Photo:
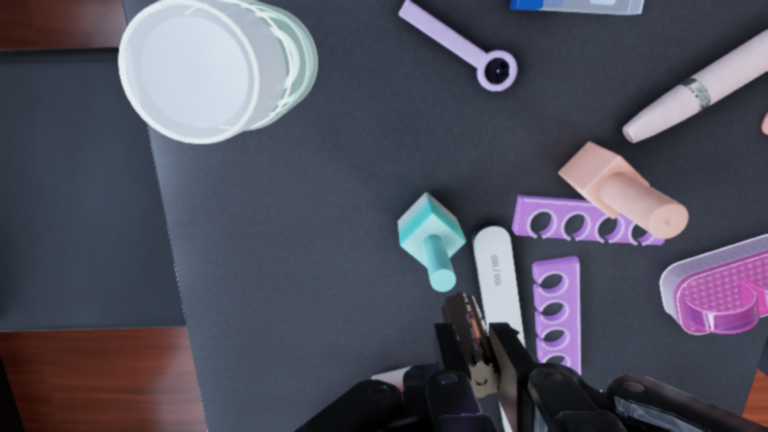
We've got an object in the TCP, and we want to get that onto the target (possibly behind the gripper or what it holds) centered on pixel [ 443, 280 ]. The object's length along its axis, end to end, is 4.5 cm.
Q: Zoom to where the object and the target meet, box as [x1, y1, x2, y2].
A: [360, 220, 530, 390]
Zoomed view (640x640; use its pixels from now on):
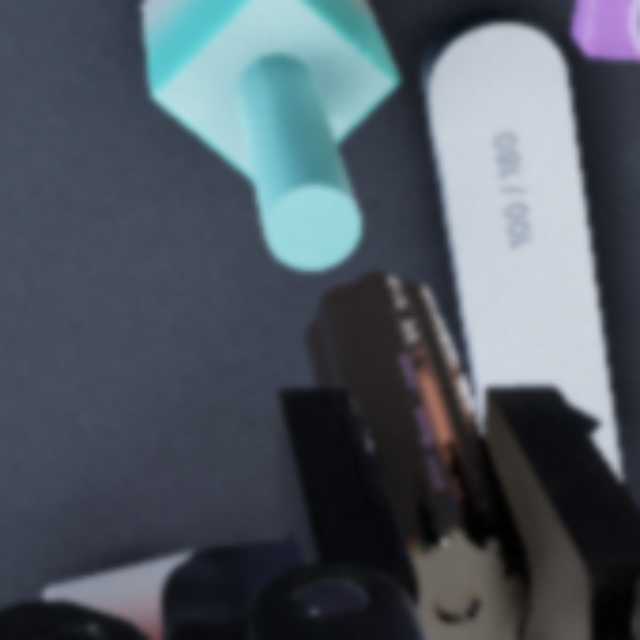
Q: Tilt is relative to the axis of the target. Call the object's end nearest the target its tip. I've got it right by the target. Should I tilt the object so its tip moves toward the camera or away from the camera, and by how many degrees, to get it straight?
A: Tip toward the camera, 1.6°
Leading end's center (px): (375, 333)
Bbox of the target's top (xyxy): [264, 185, 361, 270]
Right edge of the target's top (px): (360, 215)
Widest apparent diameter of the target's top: 97 px
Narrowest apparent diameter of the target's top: 84 px
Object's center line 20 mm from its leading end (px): (406, 438)
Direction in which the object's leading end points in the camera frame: [0.00, -0.33, 0.94]
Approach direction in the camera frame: [-0.01, -0.36, 0.93]
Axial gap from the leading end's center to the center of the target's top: 25.0 mm
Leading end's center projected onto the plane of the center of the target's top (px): (342, 223)
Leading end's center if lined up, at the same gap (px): (342, 339)
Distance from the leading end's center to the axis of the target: 3.6 mm
